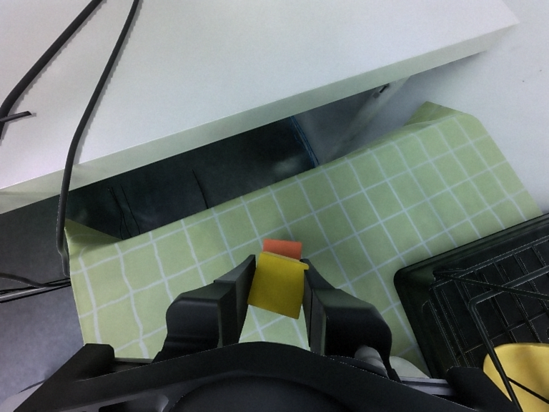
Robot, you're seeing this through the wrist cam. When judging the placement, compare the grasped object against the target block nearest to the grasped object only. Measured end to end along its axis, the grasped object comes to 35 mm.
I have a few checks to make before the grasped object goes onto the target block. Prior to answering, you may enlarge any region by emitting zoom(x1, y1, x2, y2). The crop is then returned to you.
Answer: zoom(190, 200, 330, 340)
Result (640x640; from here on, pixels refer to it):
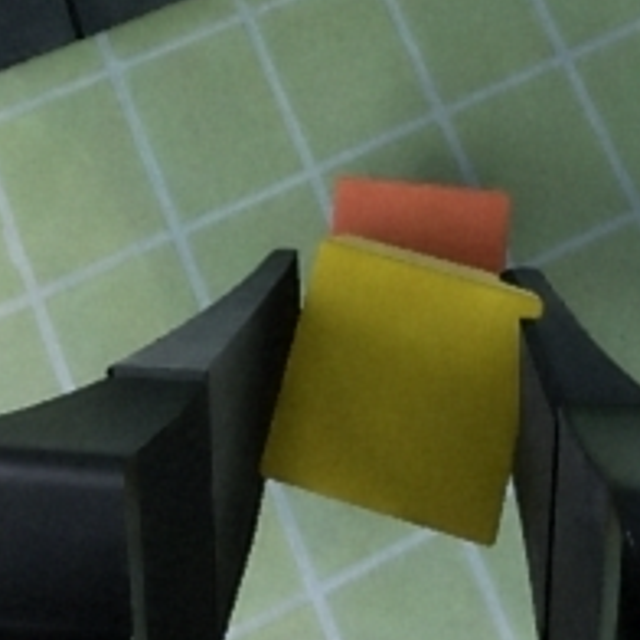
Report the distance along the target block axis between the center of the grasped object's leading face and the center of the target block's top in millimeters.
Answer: Can't tell exactly from nearly end-on: about 0 to 13 mm. A side view would help.
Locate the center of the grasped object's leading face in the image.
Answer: (408, 347)
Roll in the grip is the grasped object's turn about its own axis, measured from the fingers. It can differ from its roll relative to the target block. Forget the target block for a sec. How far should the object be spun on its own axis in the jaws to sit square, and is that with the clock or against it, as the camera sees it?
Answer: 12.3 degrees against the clock
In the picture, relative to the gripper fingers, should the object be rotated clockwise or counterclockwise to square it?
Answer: It should be rotated counterclockwise.
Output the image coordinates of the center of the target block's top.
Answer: (417, 276)
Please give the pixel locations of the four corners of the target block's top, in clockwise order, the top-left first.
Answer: (336, 174), (511, 191), (500, 382), (316, 366)
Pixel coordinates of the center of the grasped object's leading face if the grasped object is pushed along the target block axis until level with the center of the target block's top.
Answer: (407, 344)
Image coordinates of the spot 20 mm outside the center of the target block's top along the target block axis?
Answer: (429, 290)
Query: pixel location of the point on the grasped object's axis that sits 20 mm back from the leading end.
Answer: (406, 367)
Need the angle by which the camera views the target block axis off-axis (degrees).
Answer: 8.4 degrees
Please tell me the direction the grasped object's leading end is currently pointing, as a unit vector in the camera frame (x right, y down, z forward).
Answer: [0.05, 0.23, 0.97]
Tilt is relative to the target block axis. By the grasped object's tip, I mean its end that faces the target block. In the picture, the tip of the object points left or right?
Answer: right
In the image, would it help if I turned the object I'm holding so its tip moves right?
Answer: No
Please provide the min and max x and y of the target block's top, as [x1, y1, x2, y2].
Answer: [316, 174, 511, 382]
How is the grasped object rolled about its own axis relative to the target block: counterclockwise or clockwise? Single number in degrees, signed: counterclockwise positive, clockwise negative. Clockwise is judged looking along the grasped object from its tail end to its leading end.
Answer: -9.2
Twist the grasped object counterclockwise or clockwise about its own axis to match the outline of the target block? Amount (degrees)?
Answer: counterclockwise, 9.2 degrees
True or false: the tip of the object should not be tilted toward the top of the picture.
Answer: False
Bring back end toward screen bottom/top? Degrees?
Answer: Toward screen bottom, 2.0°
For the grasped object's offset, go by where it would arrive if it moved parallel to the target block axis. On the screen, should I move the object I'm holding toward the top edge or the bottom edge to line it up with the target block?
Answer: top
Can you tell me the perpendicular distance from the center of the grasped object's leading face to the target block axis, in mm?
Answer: 12.4 mm
